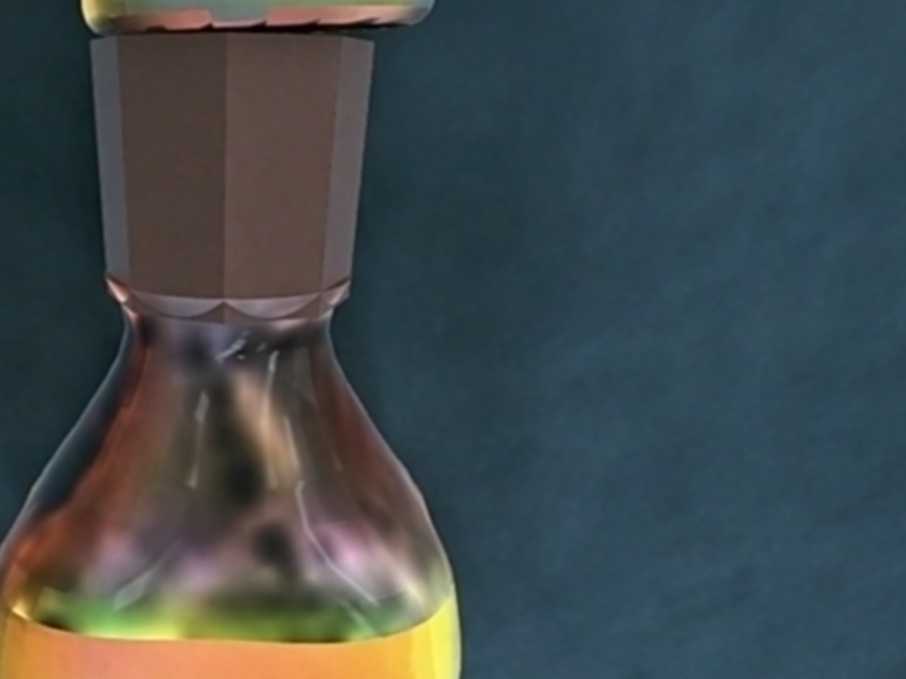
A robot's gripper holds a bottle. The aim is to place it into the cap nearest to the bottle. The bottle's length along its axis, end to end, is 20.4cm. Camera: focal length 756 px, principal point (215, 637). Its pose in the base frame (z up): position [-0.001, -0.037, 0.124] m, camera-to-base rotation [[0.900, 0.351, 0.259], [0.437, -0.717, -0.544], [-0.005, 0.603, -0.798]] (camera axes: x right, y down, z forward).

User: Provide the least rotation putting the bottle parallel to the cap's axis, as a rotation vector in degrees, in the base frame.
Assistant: [1, 1, 2]

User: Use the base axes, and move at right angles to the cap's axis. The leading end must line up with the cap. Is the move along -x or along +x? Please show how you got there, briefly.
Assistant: Move right ≈ 2.5 mm, along [0.89, 0.46, 0.03]
Move to the far side ≈ -0.1 mm, along [0.02, 0.01, -1.00]
x: 2.5 × 0.89 + -0.1 × 0.02 = 2.2 mm
Answer: +x

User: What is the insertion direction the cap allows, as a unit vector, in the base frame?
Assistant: [-0.46, 0.89, 0.00]

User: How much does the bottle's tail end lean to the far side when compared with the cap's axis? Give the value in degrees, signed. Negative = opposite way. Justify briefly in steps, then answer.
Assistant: If it were straight, the bottle would be seen about 89° from end-on
It's seen about 88° from end-on
Its tail end leans 89 - 88 = 1° to the near side, so its leading end points to the far side
Answer: -1

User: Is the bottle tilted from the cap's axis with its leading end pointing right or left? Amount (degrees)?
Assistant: 2° right

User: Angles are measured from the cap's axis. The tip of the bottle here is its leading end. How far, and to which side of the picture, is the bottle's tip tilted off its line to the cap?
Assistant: 2° to the right

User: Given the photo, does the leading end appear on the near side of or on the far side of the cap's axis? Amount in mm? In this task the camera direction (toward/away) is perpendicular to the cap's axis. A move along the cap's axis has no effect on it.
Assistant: Unclear from this view: somewhere between 3.0 mm to the near side and 13.0 mm to the far side. A closer look or another angle would help.
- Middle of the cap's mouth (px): (256, 30)
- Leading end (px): (231, 40)
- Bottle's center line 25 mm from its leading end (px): (227, 312)
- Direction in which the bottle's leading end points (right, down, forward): [0.01, -0.81, -0.59]

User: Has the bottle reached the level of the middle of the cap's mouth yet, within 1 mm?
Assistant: Yes
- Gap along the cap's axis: 0.7 mm
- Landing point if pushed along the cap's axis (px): (231, 31)
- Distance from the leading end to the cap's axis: 2.5 mm
